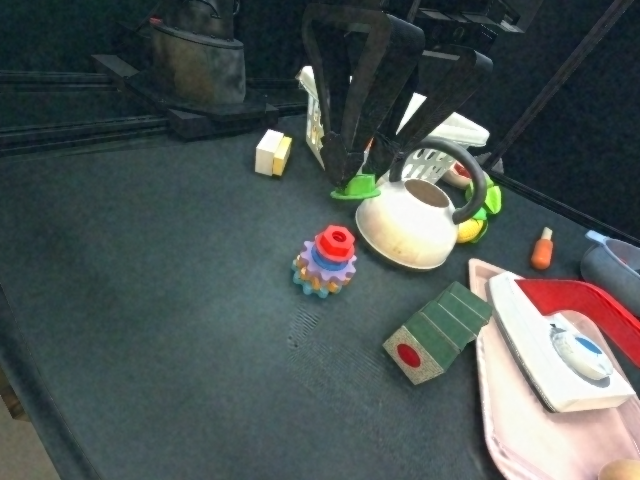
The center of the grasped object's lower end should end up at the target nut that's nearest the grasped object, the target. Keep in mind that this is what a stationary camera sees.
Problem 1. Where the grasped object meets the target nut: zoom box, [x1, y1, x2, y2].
[290, 150, 420, 280]
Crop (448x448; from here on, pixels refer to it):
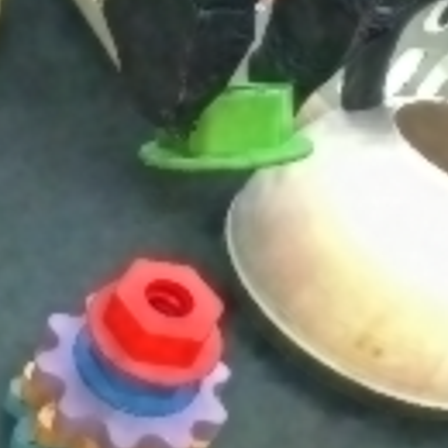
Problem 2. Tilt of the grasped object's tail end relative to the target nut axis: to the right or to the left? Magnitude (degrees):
Left, 24°
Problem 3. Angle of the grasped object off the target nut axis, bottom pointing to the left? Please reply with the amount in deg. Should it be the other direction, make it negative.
-24
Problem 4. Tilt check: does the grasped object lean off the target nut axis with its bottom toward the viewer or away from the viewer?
Toward
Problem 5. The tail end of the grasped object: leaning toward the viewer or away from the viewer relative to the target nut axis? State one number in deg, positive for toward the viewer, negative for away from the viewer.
-19
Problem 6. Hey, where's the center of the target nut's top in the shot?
(170, 296)
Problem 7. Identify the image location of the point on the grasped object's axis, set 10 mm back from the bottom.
(224, 105)
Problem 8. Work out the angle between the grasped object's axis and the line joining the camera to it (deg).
80°
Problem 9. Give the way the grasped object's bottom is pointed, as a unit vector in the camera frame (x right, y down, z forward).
[0.06, 0.94, 0.35]
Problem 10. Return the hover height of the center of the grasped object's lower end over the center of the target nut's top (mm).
39 mm
